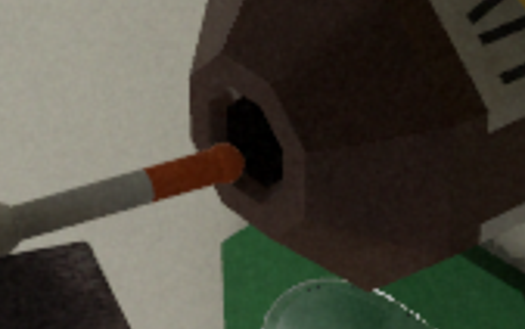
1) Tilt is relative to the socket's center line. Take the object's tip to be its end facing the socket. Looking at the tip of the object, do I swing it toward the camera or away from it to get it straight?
Away
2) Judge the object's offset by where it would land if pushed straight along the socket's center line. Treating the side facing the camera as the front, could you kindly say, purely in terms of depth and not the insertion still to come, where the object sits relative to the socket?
In front of it
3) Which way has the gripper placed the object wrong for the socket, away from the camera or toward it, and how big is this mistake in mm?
Toward the camera, 10.6 mm.
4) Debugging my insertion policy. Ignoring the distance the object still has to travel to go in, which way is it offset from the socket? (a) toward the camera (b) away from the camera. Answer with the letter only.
a
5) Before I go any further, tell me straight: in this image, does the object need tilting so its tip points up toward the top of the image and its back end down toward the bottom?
Yes
